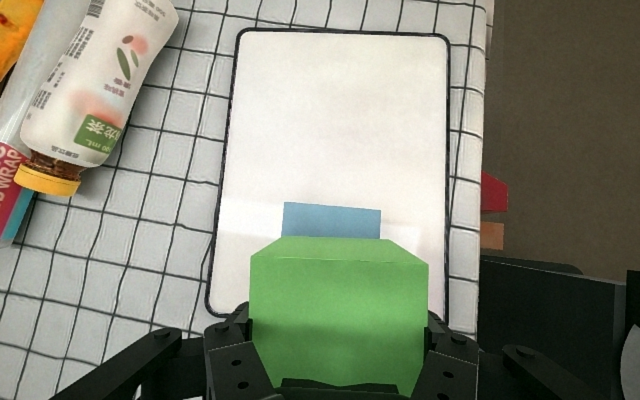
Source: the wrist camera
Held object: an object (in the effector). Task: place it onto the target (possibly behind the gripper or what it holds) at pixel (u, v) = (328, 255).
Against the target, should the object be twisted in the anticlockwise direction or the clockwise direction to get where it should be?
clockwise
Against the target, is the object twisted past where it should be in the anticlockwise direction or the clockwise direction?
anticlockwise
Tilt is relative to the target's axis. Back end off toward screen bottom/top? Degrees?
Toward screen bottom, 6°
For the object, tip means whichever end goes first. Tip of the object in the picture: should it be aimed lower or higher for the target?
lower
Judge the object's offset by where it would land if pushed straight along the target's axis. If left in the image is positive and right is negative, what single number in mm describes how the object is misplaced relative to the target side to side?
-3.9 mm
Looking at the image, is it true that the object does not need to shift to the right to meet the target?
Yes
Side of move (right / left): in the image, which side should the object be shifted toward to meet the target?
Left
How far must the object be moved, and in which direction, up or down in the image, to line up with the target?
21.9 mm up
